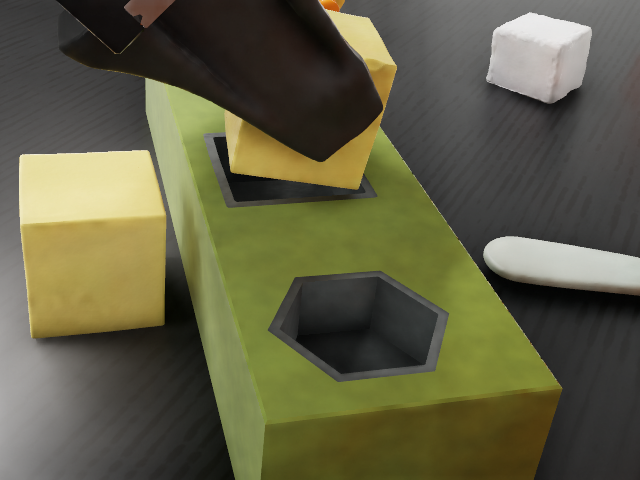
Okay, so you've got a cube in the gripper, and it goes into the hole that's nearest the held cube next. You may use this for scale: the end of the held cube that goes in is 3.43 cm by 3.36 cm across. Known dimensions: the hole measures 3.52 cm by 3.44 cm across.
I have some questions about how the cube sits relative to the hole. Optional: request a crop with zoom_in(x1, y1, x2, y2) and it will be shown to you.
zoom_in(120, 0, 440, 320)
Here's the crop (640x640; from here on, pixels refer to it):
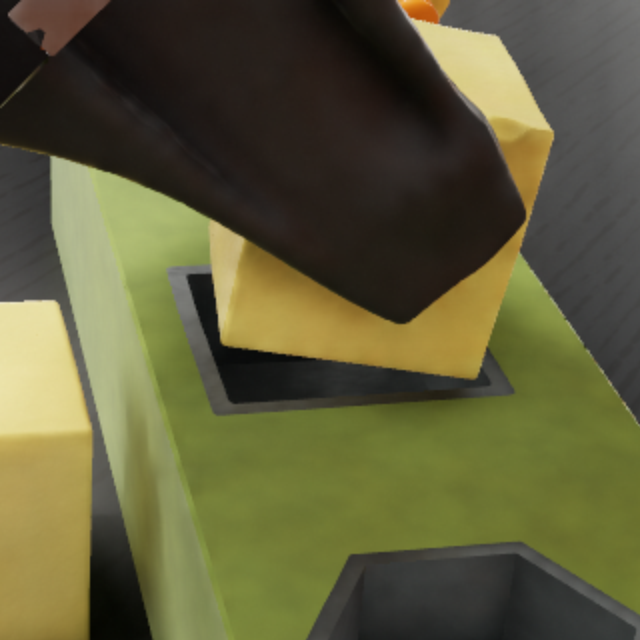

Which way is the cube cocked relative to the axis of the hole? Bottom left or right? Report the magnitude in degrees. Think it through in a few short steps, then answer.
Bottom at (336, 302)
10 mm back along its center line: (353, 234)
If it were straight, that would be at (342, 233)
The difference has a component of 11.4 px right
At about 7.76 px/mm, that's 11.4 / 7.76 = 1.5 mm
Its top leans asin(1.5 / 10) = 9° that way, so its bottom points left
Answer: Left, 9°

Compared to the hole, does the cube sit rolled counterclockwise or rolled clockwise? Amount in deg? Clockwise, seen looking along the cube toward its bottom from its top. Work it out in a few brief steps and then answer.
Across its bottom, its midline runs from (212, 282) to (456, 321)
Matched to the hole, that would run from (214, 290) to (453, 313)
So it's rolled about 7° clockwise
Answer: Clockwise, 7°

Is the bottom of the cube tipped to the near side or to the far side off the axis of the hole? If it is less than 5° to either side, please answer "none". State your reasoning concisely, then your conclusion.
Bottom at (336, 302)
10 mm back along its center line: (353, 234)
If it were straight, that would be at (342, 233)
The difference has a component of 0.9 px to the far side
At about 3.34 px/mm, that's 0.9 / 3.34 = 0.3 mm
Its top leans asin(0.3 / 10) = 2° that way, so its bottom points to the near side
Answer: none

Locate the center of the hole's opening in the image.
(332, 329)

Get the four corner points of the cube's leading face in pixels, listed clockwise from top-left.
(205, 226), (437, 264), (478, 385), (219, 346)

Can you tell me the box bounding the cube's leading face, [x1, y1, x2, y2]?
[205, 226, 478, 385]

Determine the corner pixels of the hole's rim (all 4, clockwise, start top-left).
(183, 273), (421, 265), (495, 389), (229, 403)

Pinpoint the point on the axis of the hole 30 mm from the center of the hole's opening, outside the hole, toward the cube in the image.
(350, 116)

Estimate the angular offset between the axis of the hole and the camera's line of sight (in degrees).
62°

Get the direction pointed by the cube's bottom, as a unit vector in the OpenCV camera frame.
[-0.24, 0.83, 0.51]

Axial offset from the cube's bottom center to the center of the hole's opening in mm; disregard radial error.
4.1 mm

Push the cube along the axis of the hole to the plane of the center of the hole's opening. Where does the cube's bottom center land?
(334, 329)
